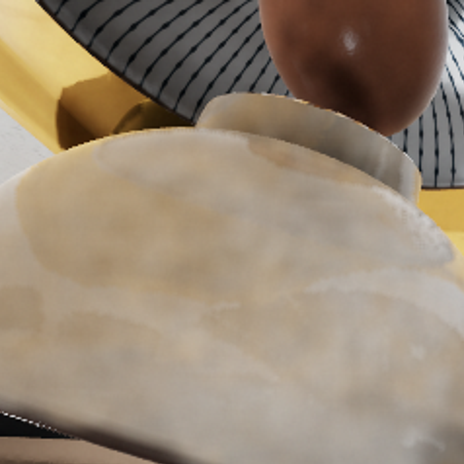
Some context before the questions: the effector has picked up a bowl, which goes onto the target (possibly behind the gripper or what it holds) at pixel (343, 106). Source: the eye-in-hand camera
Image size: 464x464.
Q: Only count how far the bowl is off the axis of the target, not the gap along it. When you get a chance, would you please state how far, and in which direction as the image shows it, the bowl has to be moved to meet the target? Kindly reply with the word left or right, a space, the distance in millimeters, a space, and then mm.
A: right 4 mm
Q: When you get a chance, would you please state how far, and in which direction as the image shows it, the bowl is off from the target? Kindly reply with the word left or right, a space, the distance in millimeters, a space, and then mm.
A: left 4 mm
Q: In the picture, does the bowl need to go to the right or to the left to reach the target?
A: It needs to go to the right.
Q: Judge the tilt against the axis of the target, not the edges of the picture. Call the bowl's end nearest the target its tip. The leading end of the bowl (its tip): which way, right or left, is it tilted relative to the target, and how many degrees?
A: Right, 5°
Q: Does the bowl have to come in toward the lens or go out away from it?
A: out
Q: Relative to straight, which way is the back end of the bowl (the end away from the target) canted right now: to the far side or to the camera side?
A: Far side
